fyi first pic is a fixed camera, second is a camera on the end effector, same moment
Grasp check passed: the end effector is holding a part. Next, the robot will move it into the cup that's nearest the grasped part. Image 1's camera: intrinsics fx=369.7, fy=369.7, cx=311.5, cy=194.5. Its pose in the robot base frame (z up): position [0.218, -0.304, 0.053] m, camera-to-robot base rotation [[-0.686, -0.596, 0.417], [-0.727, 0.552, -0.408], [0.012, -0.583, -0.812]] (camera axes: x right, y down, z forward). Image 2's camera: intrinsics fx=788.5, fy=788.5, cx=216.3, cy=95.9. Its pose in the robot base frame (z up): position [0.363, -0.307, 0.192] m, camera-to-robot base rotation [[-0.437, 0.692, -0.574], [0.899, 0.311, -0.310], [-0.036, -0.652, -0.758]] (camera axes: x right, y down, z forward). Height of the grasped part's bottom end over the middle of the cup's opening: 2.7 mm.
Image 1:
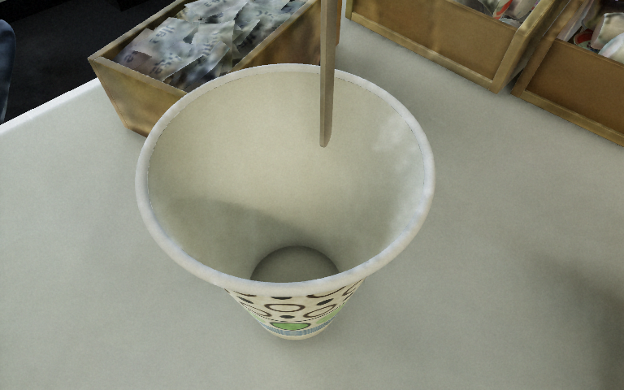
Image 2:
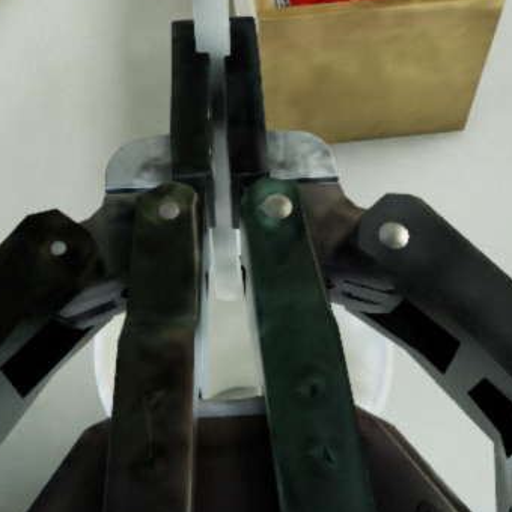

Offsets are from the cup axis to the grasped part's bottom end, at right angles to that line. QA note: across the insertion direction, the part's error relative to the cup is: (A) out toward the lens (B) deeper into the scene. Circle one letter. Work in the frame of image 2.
B

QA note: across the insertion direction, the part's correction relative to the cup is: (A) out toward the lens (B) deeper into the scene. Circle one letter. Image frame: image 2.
A

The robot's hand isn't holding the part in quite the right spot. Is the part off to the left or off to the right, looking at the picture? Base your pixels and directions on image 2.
It's off to the left.

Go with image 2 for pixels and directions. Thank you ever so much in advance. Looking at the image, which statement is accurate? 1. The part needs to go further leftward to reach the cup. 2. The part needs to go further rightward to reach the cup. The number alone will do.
2

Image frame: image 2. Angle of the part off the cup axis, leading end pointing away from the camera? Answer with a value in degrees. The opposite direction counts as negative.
1.4

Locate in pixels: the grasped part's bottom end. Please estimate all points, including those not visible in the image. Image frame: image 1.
(325, 144)

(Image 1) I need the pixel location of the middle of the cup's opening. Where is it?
(287, 150)

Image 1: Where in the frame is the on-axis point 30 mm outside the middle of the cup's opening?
(281, 62)

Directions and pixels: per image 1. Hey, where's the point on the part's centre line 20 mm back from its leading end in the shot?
(327, 87)

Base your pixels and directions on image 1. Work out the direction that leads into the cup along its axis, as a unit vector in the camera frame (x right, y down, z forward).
[-0.01, 0.58, 0.81]

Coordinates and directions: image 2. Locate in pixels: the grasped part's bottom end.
(227, 298)

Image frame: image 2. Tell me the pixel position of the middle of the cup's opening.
(242, 335)

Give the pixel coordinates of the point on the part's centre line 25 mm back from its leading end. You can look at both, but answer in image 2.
(225, 259)

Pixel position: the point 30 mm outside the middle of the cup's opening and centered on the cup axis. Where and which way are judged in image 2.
(241, 287)

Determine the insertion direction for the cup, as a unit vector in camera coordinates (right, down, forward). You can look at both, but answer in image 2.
[0.04, 0.65, 0.76]

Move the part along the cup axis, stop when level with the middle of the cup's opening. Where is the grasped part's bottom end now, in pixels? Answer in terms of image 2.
(227, 303)

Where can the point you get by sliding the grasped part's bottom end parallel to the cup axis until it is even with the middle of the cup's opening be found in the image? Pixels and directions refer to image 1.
(325, 150)
